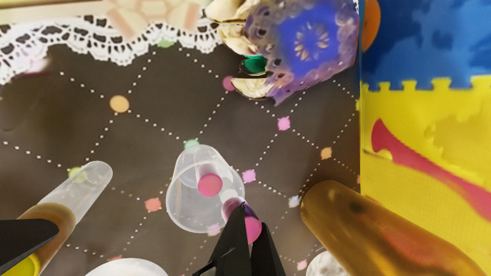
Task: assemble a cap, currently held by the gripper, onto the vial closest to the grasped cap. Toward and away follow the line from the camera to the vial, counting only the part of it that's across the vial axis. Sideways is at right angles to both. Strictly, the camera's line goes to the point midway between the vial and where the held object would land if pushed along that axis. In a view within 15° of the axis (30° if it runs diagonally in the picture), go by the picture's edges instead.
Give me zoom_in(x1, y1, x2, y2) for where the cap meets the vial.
zoom_in(210, 160, 310, 260)
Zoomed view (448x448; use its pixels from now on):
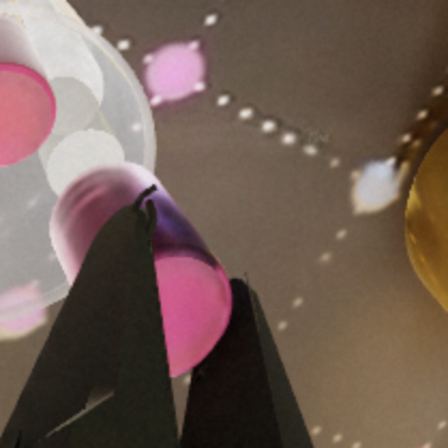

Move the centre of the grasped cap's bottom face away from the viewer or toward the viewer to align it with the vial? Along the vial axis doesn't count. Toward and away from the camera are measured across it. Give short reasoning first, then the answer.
Leading end at (109, 219), vial at (86, 166)
Gap along the axis ≈ 18.8 mm
Pushed straight on, it lands at (81, 155)
Its miss has a component of 12.0 px toward the viewer
Scale that way ≈ 5.65 px/mm
Offset = 12.0 / 5.65 = 2.1 mm
So: Away

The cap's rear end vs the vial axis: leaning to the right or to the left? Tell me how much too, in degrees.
Right, 4°

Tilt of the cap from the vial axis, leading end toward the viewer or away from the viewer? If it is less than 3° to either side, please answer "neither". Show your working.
If it were straight, the cap would be seen about 34° from end-on
It's seen about 32° from end-on
Its rear end leans 34 - 32 = 2° toward the viewer, so its leading end points away from the viewer
So: neither

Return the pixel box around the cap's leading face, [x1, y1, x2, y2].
[50, 161, 167, 276]

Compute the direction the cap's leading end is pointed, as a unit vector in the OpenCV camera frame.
[-0.33, -0.16, 0.93]

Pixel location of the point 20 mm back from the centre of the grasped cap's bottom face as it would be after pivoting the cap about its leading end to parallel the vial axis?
(149, 309)

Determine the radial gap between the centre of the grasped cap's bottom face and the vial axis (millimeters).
2.1 mm
